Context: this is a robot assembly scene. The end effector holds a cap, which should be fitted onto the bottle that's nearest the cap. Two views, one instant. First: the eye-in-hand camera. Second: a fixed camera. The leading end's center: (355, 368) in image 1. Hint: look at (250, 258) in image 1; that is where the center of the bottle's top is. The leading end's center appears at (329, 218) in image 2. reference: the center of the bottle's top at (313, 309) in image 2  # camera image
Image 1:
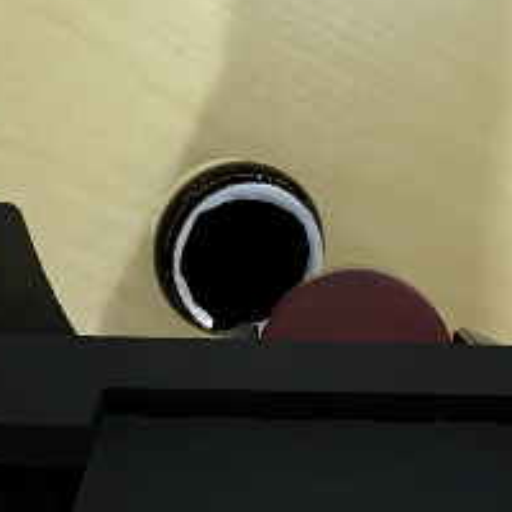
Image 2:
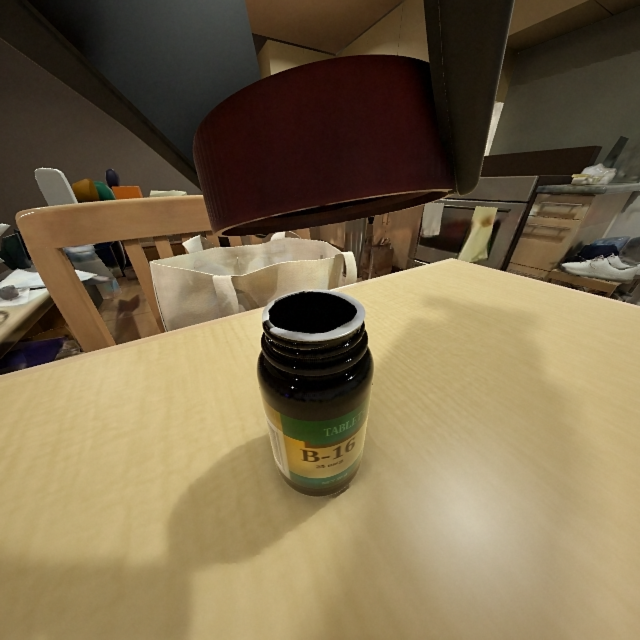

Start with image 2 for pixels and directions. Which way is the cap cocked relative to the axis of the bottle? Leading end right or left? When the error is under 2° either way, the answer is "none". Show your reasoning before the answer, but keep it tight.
Leading end at (329, 218)
10 mm back along its center line: (321, 155)
If it were straight, that would be at (330, 151)
The difference has a component of 8.4 px left
At about 6.01 px/mm, that's 8.4 / 6.01 = 1.4 mm
Its back end leans asin(1.4 / 10) = 8° that way, so its leading end points right
Answer: right
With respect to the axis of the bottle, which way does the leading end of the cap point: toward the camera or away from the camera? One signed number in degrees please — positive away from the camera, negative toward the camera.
-12
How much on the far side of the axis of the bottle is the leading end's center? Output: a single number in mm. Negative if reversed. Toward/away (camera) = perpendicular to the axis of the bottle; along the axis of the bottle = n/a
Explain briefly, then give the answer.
Leading end at (329, 218), bottle at (313, 309)
Gap along the axis ≈ 32.7 mm
Pushed straight on, it lands at (329, 355)
Its miss has a component of 45.6 px toward the camera
Scale that way ≈ 1.8 px/mm
Offset = 45.6 / 1.8 = 25.3 mm
Answer: -25.3
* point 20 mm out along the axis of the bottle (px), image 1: (260, 270)
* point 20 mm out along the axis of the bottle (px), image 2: (311, 252)
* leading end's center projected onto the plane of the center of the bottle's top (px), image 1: (323, 332)
